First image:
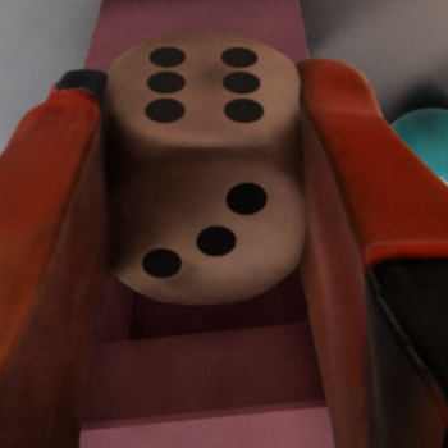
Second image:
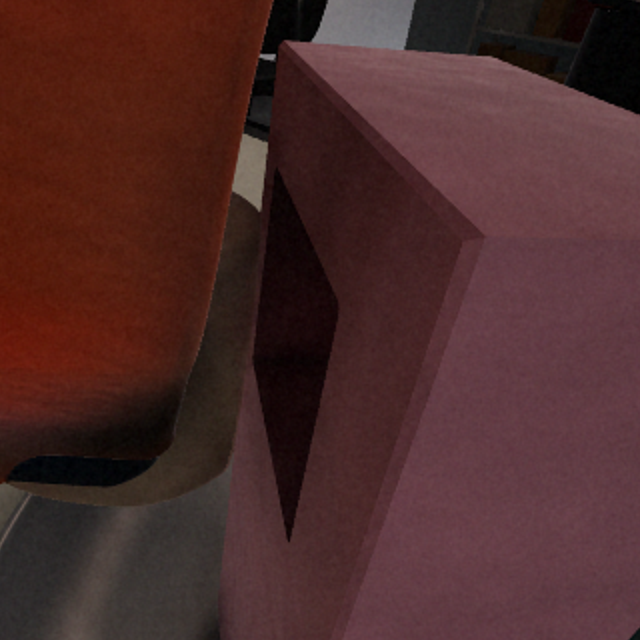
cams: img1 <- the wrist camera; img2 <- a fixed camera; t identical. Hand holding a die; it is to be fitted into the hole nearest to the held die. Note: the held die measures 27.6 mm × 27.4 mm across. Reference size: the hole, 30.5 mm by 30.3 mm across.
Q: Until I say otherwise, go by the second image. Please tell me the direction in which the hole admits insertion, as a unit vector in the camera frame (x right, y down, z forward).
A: [0.99, 0.01, 0.15]
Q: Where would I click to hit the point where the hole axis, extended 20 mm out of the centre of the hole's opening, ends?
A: (97, 342)
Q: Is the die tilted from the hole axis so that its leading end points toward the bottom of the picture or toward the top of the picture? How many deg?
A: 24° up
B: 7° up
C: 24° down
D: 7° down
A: D
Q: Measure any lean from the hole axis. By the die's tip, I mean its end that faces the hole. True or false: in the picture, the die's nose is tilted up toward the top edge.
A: False
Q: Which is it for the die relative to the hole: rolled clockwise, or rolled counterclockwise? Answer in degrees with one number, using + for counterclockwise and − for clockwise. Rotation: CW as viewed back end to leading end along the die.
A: 1
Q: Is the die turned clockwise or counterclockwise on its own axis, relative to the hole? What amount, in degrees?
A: 1° counterclockwise
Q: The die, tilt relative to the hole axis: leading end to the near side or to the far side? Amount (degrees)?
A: 6° to the near side
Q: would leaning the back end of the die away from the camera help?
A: no
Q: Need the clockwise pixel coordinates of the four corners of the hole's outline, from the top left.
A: (275, 163), (340, 306), (288, 547), (252, 359)
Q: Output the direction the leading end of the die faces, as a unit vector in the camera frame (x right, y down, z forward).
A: [0.99, 0.13, 0.03]
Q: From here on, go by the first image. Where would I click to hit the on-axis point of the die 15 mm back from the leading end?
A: (202, 158)
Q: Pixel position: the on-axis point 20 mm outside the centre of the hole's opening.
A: (182, 151)
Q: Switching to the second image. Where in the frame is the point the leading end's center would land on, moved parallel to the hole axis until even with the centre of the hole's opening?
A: (281, 338)
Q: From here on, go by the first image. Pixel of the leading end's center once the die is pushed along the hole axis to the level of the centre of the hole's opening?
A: (204, 253)
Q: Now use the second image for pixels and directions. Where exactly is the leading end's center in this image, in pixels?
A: (245, 338)
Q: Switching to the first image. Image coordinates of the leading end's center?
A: (200, 234)
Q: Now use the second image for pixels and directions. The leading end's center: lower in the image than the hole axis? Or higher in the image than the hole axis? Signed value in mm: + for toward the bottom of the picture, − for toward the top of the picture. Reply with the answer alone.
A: -0.3
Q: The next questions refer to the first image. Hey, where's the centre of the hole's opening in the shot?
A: (202, 253)
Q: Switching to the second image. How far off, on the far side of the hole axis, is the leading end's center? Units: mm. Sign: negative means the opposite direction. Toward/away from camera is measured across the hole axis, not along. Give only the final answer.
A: 0.1
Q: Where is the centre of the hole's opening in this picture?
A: (281, 341)
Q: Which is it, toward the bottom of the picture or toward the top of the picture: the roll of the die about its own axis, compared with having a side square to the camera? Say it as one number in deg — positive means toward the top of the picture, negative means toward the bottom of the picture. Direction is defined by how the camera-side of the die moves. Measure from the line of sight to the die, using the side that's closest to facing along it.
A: -35
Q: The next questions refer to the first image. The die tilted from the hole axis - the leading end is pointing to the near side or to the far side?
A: Far side
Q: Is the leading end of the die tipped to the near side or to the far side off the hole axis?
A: Far side
